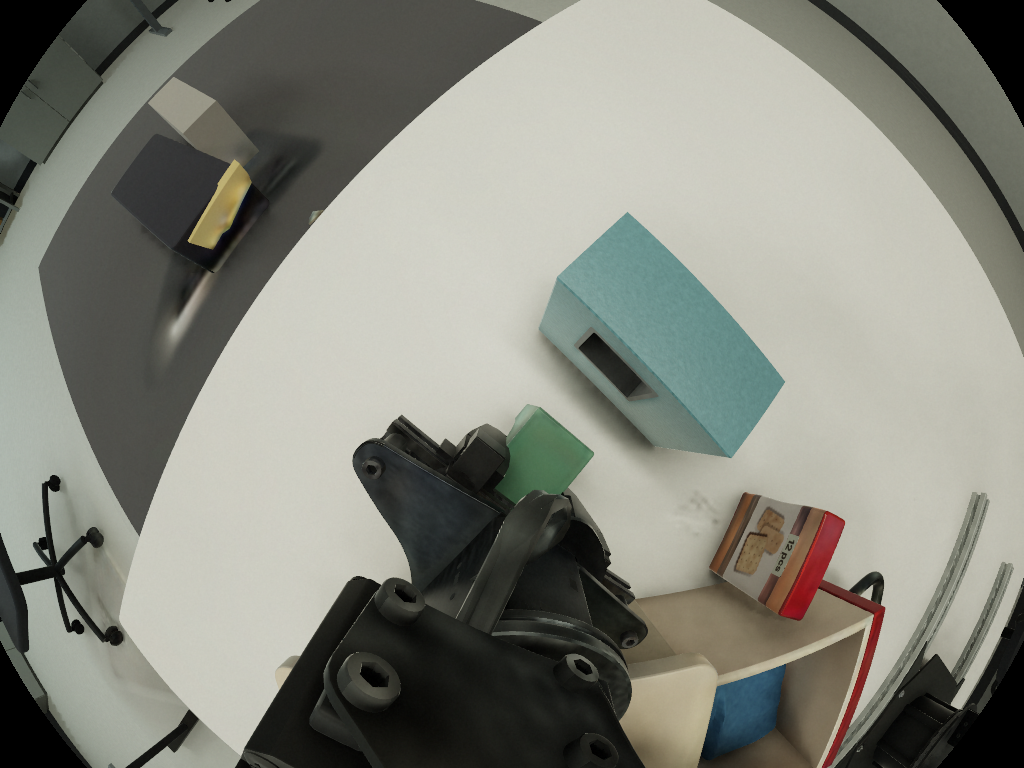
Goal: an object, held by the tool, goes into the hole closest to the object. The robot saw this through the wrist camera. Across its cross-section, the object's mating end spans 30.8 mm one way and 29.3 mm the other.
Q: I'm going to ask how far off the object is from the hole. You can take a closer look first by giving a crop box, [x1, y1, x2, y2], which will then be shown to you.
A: [480, 290, 730, 540]
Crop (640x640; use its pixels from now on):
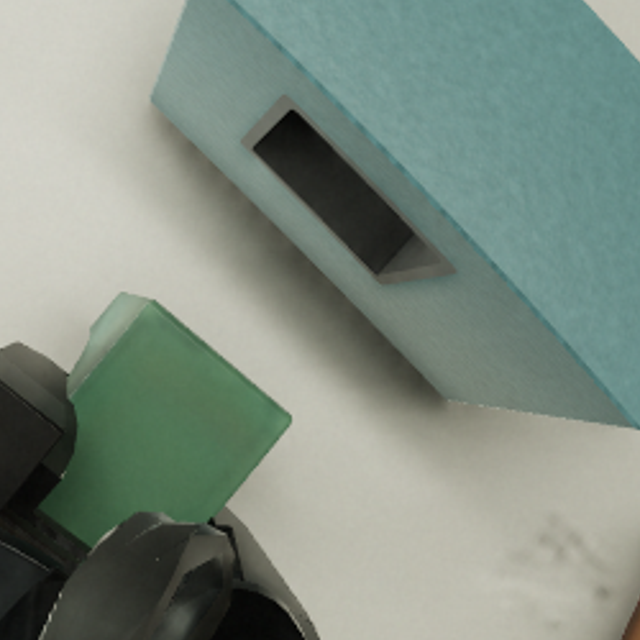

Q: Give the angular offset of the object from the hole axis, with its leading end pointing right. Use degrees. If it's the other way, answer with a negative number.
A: -5.2

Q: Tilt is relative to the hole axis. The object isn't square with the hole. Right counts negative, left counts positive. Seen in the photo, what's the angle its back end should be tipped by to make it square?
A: 5.2°

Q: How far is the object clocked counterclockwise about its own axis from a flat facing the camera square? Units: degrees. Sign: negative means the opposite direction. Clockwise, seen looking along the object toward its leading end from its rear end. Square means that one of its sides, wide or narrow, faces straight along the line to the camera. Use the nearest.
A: -13.7

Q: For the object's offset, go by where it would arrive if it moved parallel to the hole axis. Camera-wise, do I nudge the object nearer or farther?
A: nearer

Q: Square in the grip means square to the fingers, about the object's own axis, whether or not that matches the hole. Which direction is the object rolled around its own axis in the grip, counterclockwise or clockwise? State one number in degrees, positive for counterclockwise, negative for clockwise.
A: 0.3

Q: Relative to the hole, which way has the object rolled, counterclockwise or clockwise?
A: Clockwise

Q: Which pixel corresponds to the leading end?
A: [203, 349]

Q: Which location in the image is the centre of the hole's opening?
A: [339, 200]

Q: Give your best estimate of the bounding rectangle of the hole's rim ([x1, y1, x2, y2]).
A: [250, 107, 444, 275]

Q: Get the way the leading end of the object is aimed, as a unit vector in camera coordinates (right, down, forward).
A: [0.64, -0.77, 0.08]

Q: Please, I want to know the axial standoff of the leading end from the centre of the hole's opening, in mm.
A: 32.5

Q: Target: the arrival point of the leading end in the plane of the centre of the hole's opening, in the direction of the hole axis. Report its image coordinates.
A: [338, 208]
